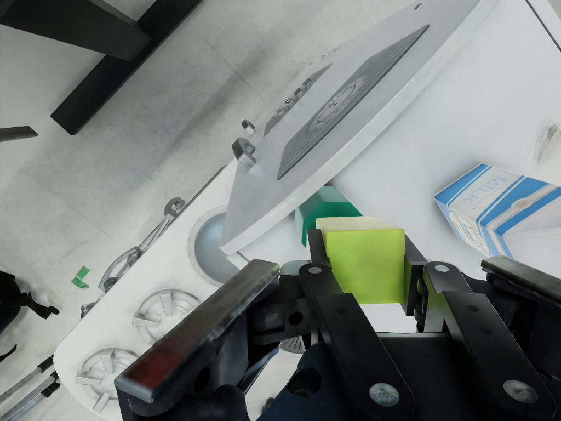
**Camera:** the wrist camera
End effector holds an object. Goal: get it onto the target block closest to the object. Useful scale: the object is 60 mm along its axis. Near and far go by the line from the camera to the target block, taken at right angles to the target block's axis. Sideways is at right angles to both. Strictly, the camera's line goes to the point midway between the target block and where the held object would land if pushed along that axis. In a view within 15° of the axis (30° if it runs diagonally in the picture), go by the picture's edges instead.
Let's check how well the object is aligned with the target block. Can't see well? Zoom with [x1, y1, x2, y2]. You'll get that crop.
[250, 160, 440, 350]
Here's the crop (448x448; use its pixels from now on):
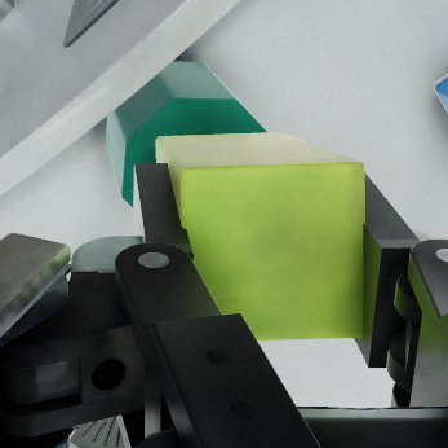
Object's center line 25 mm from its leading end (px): [239, 215]
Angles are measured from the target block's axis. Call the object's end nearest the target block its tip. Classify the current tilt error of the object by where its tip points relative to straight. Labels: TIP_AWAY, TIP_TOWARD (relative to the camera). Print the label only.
TIP_AWAY
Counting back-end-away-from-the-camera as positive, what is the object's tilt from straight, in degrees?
-14.4 degrees
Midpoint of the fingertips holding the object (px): [241, 206]
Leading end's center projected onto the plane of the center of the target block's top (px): [206, 172]
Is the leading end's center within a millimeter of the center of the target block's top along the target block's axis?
No
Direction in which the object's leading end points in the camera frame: [0.03, -0.07, 1.00]
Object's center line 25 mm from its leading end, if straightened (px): [249, 243]
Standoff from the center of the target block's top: 15.9 mm
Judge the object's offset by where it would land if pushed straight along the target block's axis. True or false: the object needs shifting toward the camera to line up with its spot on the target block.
True
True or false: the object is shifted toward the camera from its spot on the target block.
False
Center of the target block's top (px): [199, 172]
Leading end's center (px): [221, 196]
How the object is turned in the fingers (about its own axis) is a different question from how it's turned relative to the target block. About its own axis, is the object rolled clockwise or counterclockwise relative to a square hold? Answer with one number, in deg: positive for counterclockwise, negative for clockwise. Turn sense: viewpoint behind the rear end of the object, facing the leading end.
1.1
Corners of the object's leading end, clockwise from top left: [155, 136], [284, 131], [287, 256], [158, 260]
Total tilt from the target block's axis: 14.6 degrees
